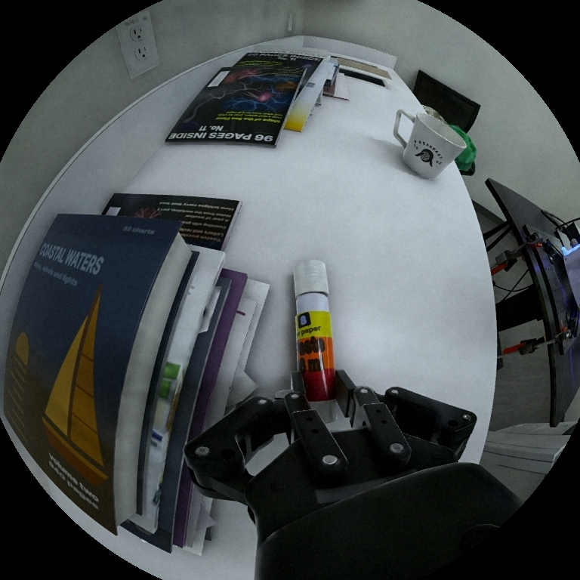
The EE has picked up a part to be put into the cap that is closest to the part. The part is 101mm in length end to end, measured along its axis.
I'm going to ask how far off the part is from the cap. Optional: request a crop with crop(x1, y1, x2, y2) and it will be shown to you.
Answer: crop(230, 240, 410, 420)
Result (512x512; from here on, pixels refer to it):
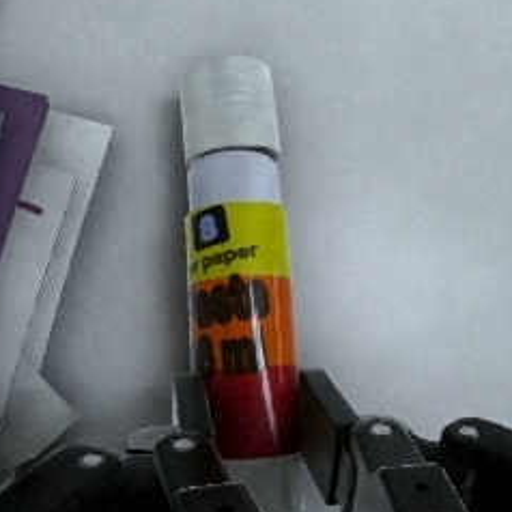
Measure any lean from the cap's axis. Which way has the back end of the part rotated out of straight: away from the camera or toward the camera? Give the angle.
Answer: Toward the camera, 3°
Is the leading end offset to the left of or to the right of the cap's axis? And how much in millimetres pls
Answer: 0.5 mm left
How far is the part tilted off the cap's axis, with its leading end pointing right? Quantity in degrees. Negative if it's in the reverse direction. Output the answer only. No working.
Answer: 1
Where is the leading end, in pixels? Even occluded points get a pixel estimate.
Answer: (232, 164)
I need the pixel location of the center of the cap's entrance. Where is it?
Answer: (233, 161)
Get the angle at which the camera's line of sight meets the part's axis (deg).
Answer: 70
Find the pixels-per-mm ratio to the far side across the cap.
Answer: 1.0
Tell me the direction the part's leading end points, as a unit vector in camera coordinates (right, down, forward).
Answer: [-0.03, -0.92, 0.39]
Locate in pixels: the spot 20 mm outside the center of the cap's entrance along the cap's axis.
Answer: (239, 226)
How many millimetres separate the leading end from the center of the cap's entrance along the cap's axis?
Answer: 1.3 mm
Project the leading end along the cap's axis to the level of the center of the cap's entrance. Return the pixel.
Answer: (231, 160)
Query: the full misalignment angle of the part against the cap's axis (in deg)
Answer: 4
